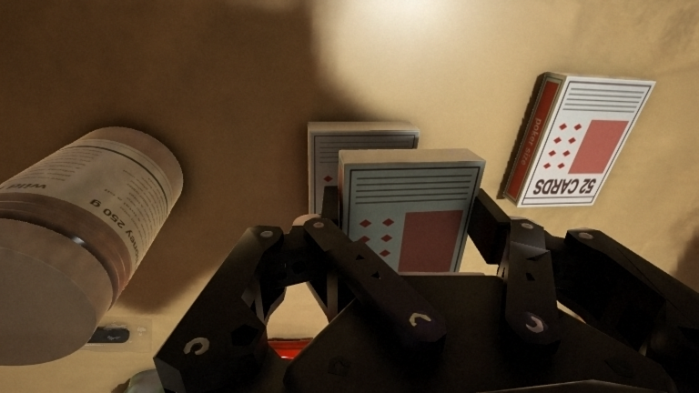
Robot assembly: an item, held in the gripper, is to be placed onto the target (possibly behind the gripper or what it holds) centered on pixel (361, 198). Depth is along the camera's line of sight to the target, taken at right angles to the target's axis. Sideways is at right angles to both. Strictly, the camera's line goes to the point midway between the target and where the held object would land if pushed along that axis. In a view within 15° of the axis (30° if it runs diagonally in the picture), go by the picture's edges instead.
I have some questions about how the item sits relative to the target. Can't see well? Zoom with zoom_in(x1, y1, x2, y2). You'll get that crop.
zoom_in(190, 40, 470, 320)
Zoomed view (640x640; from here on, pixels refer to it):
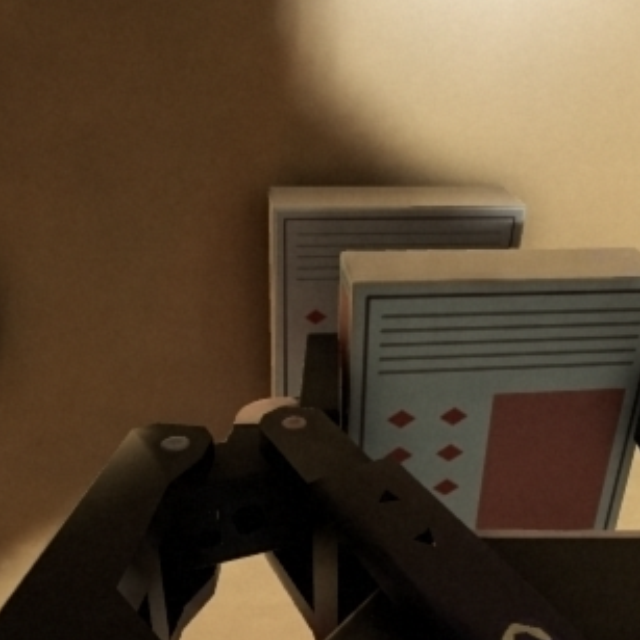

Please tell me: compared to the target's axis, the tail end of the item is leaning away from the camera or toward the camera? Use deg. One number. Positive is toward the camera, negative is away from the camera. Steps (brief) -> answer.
If it were straight, the item would be seen about 39° from end-on
It's seen about 37° from end-on
Its tail end leans 39 - 37 = 2° toward the camera, so its leading end points away from the camera
So: 2

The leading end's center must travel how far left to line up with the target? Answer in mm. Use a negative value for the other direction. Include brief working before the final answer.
Leading end at [470, 428], target at [391, 362]
Gap along the axis ≈ 35.3 mm
Pushed straight on, it lands at [434, 356]
Its miss has a component of 41.2 px right
Scale that way ≈ 3.58 px/mm
Offset = 41.2 / 3.58 = 11.5 mm
So: 11.5

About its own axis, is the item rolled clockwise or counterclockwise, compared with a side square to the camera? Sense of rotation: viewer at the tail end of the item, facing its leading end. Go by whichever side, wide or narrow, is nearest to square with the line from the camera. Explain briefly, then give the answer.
Across its leading end, its midline runs from [335, 435] to [598, 421]
Square to the camera, that would run from [350, 488] to [594, 365]
So it's rolled about 29° clockwise
So: clockwise

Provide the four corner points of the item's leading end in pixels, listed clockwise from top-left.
[339, 250], [636, 246], [568, 560], [331, 580]

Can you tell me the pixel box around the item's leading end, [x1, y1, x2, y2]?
[331, 246, 636, 580]

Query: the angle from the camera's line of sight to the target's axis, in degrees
32°

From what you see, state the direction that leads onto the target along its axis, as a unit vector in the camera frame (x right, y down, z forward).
[-0.17, -0.49, 0.86]

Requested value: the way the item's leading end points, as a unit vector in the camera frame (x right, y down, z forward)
[-0.15, -0.45, 0.88]

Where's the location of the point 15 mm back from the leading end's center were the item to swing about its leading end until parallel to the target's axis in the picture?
[490, 466]

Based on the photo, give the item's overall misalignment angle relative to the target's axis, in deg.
3°
